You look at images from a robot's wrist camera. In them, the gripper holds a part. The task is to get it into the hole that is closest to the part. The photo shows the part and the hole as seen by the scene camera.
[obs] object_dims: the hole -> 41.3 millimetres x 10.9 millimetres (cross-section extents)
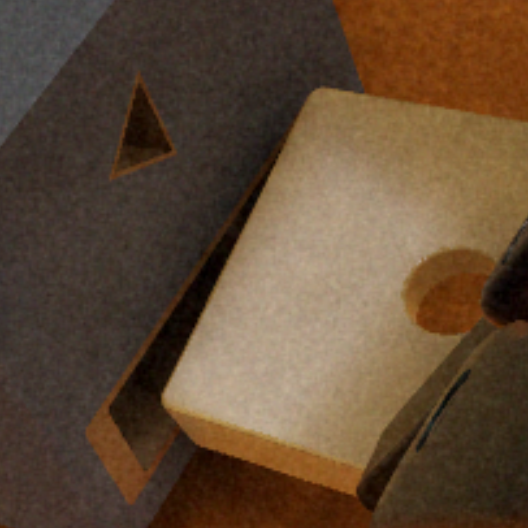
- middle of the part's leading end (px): (250, 261)
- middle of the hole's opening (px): (221, 297)
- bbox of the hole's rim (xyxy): [106, 131, 320, 473]
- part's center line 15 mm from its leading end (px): (377, 293)
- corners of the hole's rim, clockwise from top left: (292, 131), (320, 200), (145, 473), (106, 409)
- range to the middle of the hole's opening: 17.0 cm
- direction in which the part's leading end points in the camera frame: [-0.81, -0.26, 0.53]
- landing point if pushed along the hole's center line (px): (222, 257)

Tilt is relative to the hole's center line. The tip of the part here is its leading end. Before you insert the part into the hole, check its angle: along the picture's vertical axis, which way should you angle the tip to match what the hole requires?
Down

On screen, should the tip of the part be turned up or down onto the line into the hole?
down

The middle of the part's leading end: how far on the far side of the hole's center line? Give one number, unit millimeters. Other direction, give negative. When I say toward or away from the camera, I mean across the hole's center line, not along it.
-1.1

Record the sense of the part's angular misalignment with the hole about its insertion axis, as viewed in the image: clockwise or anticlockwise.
anticlockwise

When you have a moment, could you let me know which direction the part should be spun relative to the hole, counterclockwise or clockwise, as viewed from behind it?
Clockwise

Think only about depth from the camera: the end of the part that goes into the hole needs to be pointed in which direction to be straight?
Away from the camera

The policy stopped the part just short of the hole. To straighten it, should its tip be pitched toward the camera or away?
Its tip should be pitched away from the camera.
